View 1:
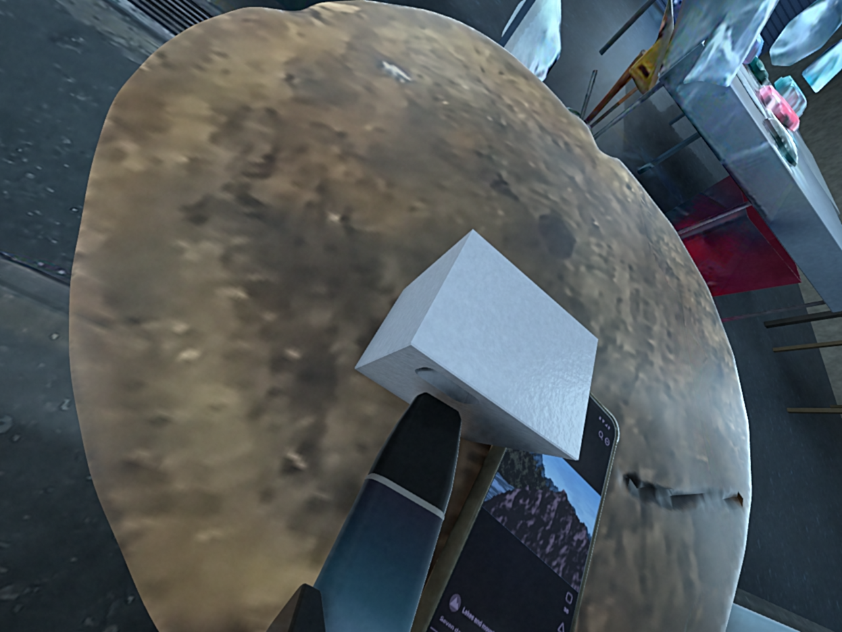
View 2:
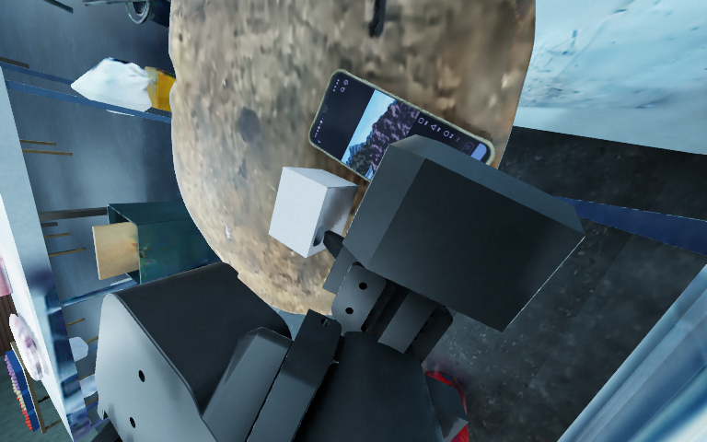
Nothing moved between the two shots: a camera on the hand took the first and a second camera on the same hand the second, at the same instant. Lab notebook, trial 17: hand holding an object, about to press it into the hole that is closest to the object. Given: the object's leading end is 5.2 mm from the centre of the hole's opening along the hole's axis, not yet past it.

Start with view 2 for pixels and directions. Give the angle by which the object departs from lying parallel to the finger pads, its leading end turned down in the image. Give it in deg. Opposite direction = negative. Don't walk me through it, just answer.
0
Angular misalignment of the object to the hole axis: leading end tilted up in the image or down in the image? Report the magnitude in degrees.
8 deg up
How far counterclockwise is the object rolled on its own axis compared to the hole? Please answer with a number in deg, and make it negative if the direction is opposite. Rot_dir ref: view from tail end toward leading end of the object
+12
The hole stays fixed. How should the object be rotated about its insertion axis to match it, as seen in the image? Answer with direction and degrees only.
clockwise 12 degrees
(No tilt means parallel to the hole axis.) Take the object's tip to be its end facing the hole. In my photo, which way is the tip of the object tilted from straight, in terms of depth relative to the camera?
Away from the camera
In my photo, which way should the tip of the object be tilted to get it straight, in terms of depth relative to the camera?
Toward the camera
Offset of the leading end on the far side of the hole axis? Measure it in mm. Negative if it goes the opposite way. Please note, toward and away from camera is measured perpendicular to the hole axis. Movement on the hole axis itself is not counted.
+1.1
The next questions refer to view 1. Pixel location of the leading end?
(440, 403)
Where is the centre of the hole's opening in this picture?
(446, 386)
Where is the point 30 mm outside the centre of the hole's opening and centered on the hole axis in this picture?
(403, 486)
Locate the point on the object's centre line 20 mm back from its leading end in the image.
(415, 468)
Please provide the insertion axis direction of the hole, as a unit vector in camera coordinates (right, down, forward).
[0.43, -0.77, 0.47]
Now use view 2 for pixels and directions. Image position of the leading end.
(325, 236)
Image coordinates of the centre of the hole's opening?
(319, 235)
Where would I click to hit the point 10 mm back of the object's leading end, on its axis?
(333, 242)
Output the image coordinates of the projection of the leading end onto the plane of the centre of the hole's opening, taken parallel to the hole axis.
(321, 233)
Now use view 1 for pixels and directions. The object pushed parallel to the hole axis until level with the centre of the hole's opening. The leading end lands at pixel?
(446, 389)
